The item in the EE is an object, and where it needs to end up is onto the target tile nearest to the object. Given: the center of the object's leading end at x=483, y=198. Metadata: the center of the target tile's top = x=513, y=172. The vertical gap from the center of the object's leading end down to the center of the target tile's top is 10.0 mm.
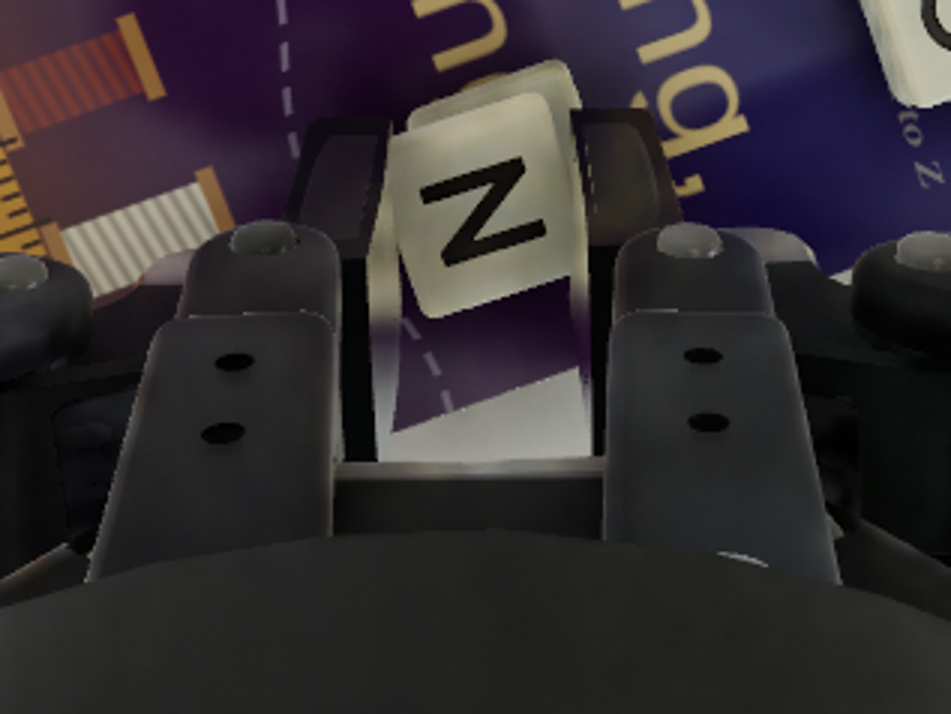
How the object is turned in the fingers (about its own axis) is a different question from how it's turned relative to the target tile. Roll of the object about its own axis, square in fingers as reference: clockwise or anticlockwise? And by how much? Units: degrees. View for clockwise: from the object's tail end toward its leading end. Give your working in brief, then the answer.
Across its leading end, its midline runs from x=396, y=226 to x=569, y=170
Square in the fingers, that would run from x=392, y=200 to x=574, y=196
So it's rolled about 18° anticlockwise
Answer: anticlockwise, 18°

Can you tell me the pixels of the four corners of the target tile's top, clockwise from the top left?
x=400, y=123, x=564, y=62, x=624, y=220, x=462, y=280

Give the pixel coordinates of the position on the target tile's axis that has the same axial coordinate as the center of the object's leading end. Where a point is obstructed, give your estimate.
x=514, y=201

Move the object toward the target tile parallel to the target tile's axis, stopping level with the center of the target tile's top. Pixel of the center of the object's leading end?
x=483, y=169
